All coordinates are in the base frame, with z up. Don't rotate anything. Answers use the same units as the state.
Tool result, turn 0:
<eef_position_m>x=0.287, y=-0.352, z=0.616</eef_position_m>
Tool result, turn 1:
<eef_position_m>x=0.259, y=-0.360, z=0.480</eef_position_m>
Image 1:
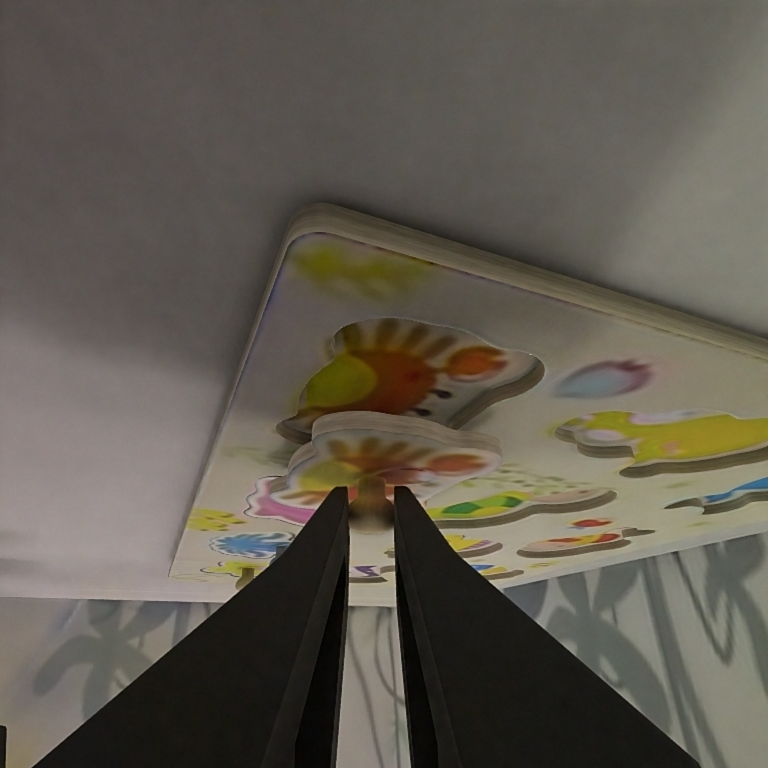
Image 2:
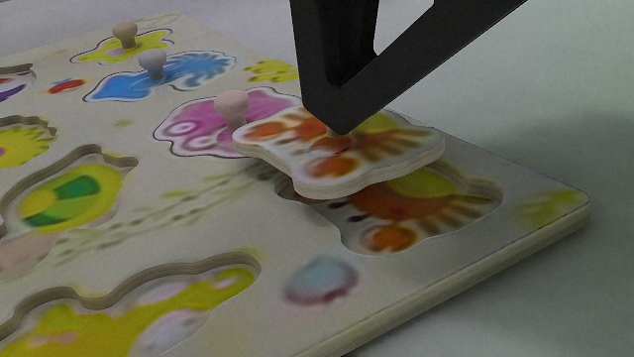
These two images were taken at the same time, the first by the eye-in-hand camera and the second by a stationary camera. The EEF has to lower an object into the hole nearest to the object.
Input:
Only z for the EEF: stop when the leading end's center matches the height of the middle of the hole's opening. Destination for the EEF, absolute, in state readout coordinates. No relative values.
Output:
x=0.259, y=-0.360, z=0.472
